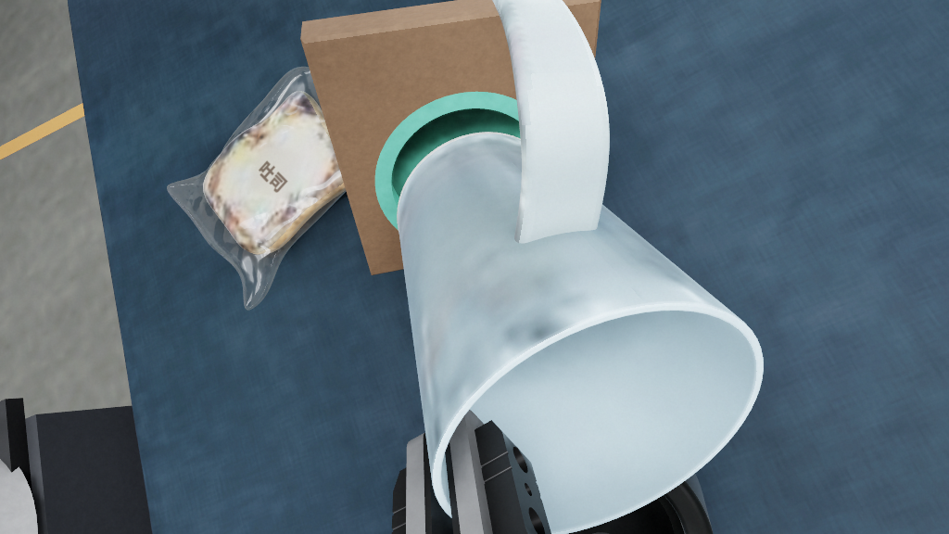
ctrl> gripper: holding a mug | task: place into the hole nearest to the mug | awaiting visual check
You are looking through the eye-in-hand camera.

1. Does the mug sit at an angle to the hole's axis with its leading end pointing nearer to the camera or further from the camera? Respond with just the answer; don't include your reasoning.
further
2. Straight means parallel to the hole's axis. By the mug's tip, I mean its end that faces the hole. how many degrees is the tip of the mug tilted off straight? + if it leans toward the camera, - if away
-7°
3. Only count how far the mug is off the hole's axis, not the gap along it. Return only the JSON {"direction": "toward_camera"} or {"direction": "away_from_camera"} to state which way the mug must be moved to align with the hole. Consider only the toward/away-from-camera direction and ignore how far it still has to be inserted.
{"direction": "away_from_camera"}
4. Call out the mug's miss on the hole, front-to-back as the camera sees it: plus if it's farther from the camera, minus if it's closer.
-3.9 mm
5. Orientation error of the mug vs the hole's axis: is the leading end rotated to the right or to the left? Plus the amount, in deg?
left, 5°
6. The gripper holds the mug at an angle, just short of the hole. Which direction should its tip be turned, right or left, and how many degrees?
Right, 5 degrees
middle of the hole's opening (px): (468, 180)
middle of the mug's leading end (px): (479, 211)
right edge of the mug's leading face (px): (555, 180)
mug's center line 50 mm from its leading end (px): (522, 290)
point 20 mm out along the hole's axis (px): (478, 208)
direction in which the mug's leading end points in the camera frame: [-0.25, -0.56, 0.79]
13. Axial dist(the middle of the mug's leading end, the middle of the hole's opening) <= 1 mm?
no
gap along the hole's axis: 26.5 mm
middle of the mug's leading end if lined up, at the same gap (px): (481, 218)
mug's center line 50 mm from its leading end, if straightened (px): (512, 308)
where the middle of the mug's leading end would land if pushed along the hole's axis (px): (465, 173)
